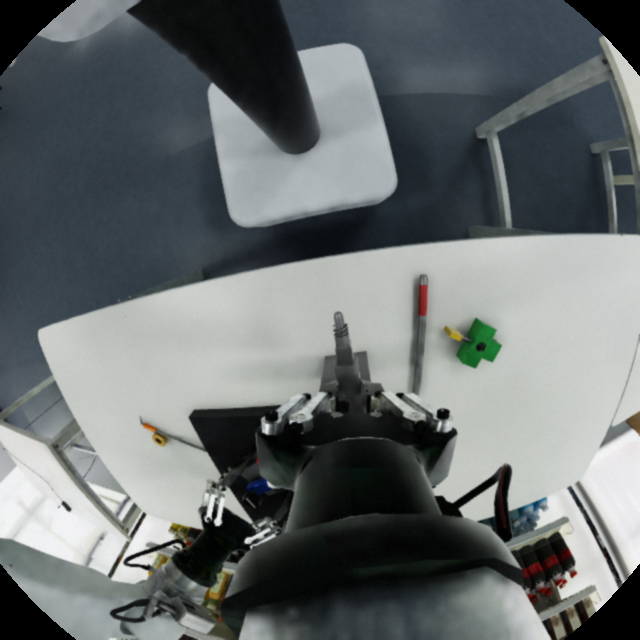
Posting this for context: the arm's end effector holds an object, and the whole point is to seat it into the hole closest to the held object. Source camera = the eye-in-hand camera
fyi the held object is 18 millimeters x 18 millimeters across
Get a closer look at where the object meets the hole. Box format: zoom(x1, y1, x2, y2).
zoom(270, 280, 430, 440)
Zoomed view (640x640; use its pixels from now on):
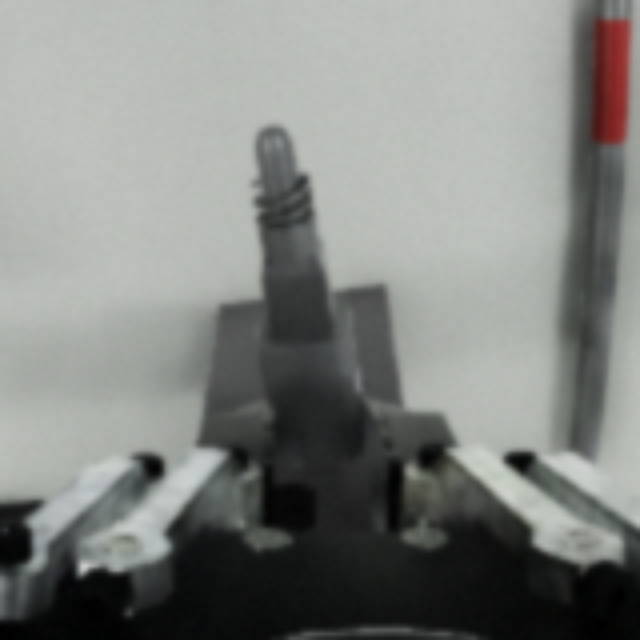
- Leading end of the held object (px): (322, 438)
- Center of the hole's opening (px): (270, 511)
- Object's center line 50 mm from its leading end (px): (287, 226)
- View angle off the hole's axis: 53 degrees
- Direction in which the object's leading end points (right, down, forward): [0.18, 0.91, 0.38]
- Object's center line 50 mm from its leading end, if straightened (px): (288, 218)
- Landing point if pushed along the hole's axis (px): (329, 485)
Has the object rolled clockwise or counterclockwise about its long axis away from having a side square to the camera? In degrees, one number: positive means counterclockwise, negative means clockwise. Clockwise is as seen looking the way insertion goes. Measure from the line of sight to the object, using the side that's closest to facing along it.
-5
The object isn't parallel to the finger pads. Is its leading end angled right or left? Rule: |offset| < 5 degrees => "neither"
Right
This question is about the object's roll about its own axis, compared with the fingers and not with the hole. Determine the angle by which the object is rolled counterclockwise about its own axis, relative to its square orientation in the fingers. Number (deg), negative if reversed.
-1
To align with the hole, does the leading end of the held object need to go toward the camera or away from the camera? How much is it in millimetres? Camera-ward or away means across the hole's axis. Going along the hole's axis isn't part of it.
Toward, 5.7 mm
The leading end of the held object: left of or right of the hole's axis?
Right
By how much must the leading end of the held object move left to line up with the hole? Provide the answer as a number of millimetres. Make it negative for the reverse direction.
13.0
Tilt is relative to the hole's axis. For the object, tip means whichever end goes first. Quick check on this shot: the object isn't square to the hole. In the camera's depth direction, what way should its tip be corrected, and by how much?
Toward the camera, 4°
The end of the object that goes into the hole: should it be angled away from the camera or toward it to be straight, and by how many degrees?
Toward the camera, 4°
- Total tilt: 4 degrees
